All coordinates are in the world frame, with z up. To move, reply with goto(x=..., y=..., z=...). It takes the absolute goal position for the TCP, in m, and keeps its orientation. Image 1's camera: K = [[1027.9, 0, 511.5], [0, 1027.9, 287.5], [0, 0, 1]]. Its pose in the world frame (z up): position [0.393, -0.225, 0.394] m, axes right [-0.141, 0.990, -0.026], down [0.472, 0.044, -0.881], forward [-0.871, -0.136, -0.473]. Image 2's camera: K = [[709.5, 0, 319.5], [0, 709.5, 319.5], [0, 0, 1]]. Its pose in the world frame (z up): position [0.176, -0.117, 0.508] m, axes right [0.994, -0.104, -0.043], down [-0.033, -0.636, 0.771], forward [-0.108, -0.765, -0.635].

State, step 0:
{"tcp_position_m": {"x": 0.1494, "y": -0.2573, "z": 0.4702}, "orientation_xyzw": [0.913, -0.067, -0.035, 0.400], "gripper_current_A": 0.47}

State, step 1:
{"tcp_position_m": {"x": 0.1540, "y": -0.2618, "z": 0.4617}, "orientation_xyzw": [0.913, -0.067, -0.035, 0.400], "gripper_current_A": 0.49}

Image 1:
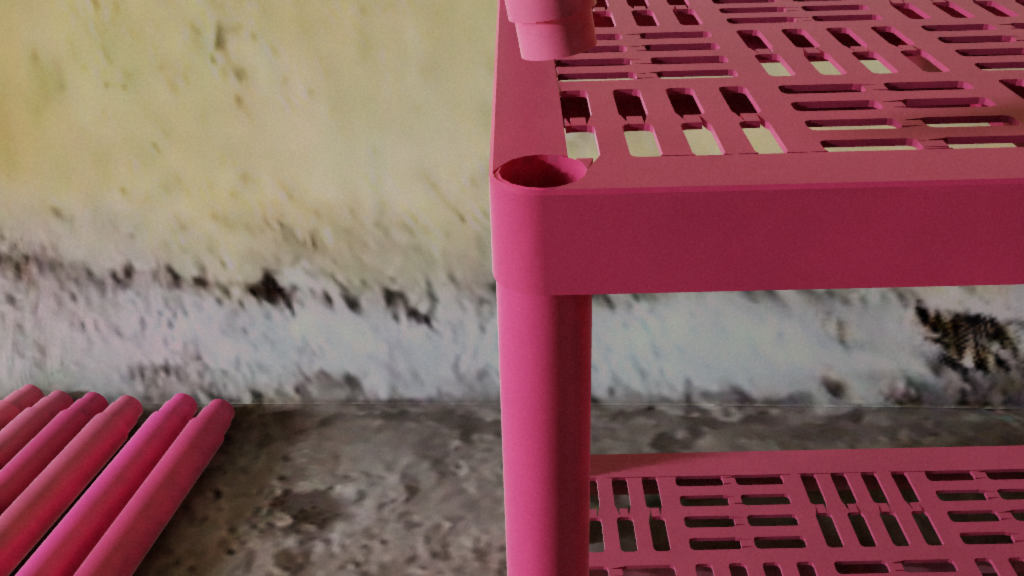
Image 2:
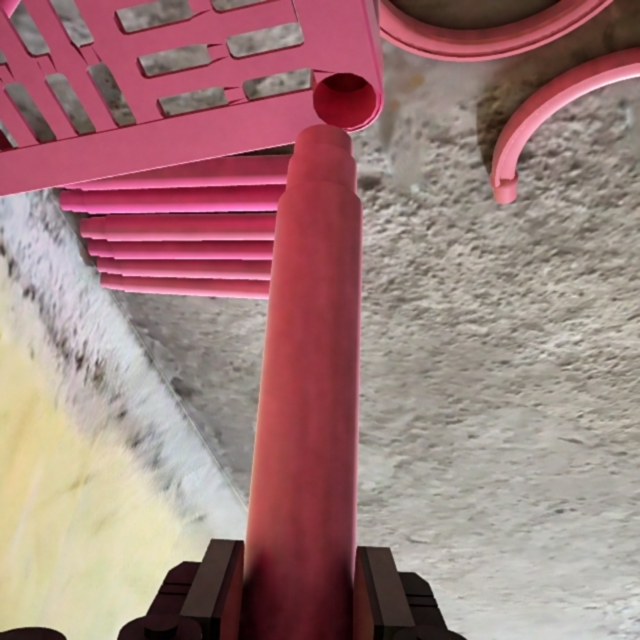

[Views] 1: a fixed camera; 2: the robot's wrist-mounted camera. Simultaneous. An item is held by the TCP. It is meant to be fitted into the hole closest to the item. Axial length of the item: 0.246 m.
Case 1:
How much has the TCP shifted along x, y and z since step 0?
{"x": 0.0046, "y": -0.0045, "z": -0.0085}
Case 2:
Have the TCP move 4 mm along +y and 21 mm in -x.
goto(x=0.1330, y=-0.2578, z=0.4617)
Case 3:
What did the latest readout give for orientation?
[0.913, -0.067, -0.035, 0.400]
